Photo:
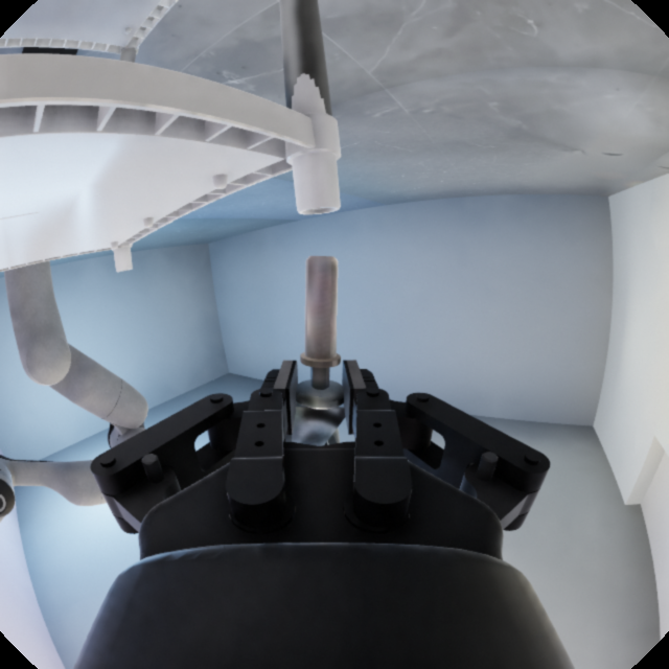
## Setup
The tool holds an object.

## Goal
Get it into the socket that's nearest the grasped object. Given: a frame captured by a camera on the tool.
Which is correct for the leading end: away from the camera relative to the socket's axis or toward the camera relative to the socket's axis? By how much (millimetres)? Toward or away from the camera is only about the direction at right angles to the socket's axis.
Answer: Unclear from this view: somewhere between 13.0 mm toward and 1.0 mm away. I'd look again from closer, or from another side.
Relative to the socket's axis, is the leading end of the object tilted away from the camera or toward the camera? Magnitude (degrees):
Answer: away, 1°
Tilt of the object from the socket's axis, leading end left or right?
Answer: right
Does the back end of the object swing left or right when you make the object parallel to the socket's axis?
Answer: right
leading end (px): (322,256)
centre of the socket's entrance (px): (319,210)
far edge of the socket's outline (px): (319,213)
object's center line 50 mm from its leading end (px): (318,362)
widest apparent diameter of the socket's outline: 33 px
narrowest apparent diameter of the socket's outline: 5 px
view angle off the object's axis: 89°
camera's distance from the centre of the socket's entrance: 14.6 cm
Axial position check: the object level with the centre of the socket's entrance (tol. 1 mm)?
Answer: no
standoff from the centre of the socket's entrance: 21.5 mm
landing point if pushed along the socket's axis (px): (317,209)
